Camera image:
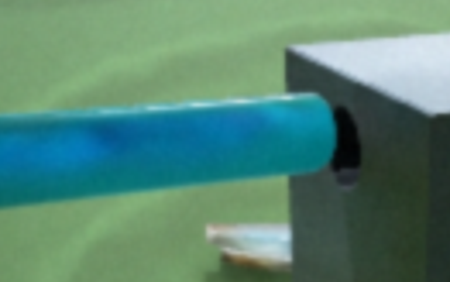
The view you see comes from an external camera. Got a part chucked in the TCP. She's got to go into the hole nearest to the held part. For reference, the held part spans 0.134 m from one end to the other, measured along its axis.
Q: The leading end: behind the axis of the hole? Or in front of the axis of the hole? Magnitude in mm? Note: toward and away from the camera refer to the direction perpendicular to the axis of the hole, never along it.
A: 1.7 mm in front
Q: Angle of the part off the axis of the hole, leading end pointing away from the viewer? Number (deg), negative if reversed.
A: 1
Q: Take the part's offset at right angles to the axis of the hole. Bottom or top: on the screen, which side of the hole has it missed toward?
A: top
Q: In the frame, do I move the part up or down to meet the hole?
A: down
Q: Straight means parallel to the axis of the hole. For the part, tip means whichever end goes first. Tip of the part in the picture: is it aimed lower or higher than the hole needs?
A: lower
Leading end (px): (323, 131)
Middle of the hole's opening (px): (343, 148)
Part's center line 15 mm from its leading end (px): (174, 145)
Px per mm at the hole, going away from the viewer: 4.3
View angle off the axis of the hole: 64°
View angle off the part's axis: 64°
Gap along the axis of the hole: 2.7 mm
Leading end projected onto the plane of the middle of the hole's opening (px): (347, 128)
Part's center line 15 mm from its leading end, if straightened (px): (174, 151)
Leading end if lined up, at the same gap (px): (319, 152)
